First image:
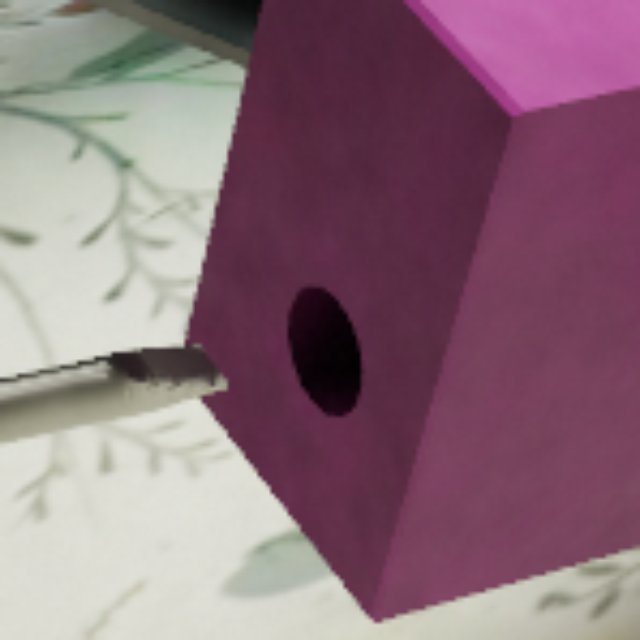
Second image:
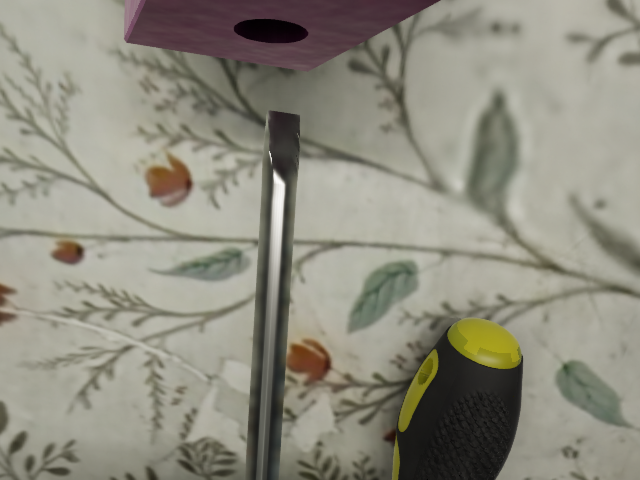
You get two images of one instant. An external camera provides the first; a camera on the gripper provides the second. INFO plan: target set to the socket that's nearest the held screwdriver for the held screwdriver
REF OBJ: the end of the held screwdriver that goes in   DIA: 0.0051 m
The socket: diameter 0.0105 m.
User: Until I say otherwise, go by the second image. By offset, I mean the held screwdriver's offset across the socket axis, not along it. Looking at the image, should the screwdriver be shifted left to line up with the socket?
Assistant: Yes
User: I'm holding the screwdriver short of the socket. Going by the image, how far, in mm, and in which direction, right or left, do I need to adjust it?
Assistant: 2 mm, left
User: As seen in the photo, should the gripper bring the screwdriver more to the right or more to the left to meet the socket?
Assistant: It should bring it more to the left.
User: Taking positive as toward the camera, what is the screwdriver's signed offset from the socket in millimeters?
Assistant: +2 mm
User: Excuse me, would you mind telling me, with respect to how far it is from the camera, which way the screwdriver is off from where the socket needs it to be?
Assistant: Too near the camera
